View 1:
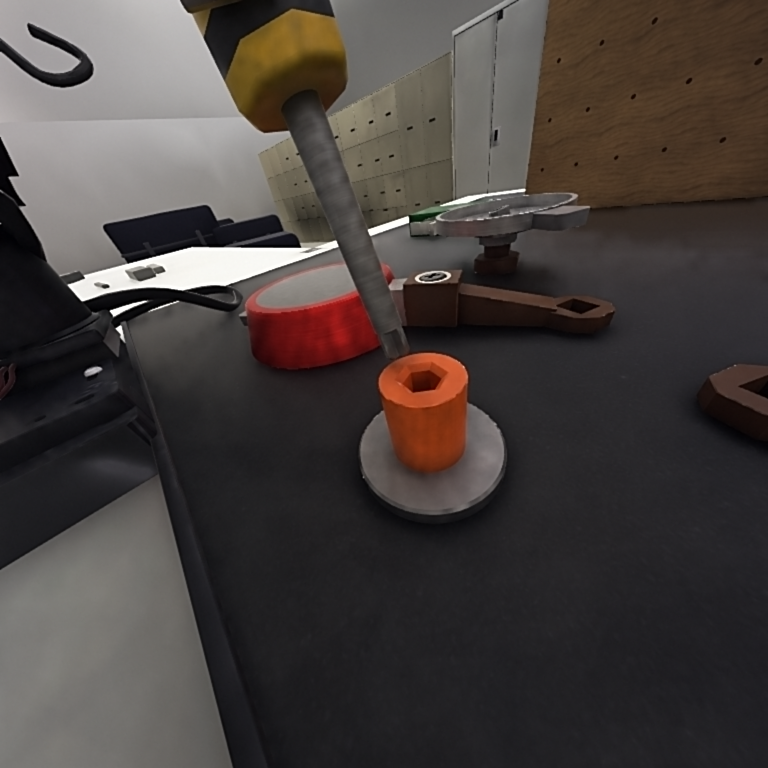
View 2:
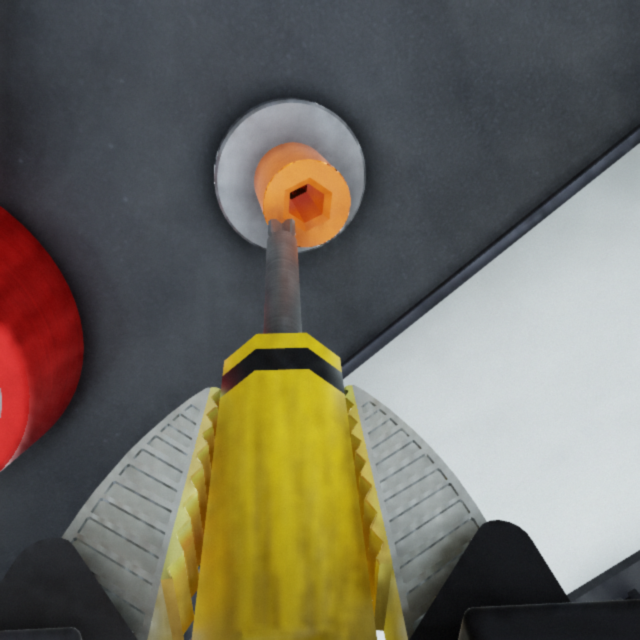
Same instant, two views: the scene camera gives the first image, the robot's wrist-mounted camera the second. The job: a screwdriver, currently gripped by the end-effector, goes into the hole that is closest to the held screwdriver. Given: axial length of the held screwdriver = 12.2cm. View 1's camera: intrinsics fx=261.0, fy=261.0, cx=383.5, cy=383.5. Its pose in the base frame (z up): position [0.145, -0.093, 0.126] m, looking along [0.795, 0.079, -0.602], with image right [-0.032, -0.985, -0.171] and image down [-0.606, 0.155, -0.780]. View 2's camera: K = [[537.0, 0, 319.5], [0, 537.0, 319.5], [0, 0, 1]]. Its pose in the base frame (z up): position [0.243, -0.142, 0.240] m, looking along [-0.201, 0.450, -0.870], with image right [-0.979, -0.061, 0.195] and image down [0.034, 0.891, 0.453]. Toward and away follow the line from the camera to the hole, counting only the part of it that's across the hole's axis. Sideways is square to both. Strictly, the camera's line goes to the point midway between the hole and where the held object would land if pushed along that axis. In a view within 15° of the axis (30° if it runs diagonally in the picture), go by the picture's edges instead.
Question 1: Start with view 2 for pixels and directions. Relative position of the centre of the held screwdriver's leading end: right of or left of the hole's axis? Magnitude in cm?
left, 1.0 cm
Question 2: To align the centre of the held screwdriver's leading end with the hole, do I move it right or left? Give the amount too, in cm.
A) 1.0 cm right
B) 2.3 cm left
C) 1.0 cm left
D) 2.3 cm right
A
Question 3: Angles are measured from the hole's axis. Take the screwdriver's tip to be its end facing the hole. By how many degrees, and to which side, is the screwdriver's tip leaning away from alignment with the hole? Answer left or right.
11.7 degrees, right
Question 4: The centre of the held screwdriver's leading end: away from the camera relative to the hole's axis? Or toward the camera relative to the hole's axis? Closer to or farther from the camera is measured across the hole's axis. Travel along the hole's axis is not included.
away
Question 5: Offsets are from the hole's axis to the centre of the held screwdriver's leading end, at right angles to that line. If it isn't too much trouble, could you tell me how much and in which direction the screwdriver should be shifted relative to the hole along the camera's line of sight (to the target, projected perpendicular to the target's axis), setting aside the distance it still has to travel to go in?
1 mm toward the camera
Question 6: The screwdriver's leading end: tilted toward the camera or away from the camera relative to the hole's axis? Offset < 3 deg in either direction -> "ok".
toward
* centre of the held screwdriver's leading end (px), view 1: (399, 354)
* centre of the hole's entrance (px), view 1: (421, 376)
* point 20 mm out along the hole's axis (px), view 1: (415, 317)
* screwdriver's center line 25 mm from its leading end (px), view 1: (369, 280)
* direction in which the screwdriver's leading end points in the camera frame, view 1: [0.36, 0.80, 0.47]
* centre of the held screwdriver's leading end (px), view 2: (281, 227)
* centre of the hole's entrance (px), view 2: (307, 205)
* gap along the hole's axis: 0.4 cm
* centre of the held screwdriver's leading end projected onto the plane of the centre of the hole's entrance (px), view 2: (280, 223)
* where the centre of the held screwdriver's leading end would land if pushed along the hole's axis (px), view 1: (400, 364)
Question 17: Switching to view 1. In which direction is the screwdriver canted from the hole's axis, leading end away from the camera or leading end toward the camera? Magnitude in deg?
toward, 6.6 deg
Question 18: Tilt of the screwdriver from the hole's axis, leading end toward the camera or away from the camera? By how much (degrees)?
toward, 6.6 deg
